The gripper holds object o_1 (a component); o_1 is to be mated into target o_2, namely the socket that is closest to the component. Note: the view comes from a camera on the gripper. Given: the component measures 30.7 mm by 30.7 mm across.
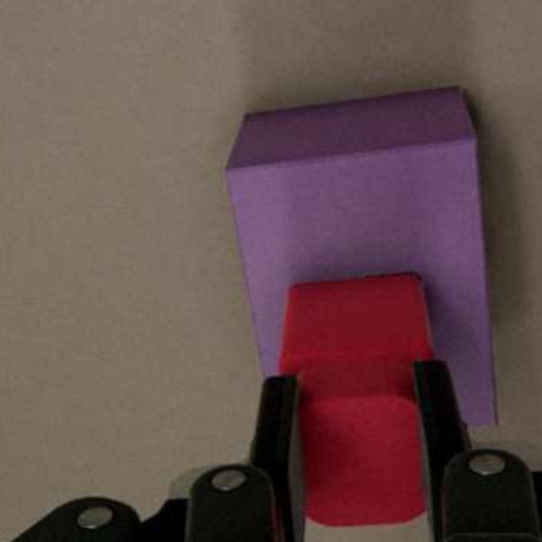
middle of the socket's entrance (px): [360, 338]
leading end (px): [358, 340]
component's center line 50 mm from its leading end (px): [361, 449]
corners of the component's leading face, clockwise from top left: [285, 283], [421, 272], [429, 395], [298, 404]
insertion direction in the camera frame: [0.08, -0.43, 0.90]
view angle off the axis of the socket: 28.9°
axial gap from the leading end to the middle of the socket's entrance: 3.8 mm
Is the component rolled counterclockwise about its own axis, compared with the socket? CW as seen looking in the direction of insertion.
no
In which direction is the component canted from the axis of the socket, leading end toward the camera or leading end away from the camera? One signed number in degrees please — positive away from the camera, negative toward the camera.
+5.3
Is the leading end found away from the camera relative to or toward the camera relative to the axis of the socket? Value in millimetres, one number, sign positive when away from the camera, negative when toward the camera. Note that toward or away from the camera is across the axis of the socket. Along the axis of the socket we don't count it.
-1.6
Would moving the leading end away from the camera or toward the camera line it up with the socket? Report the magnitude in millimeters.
away, 1.6 mm
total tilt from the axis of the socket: 5.4°
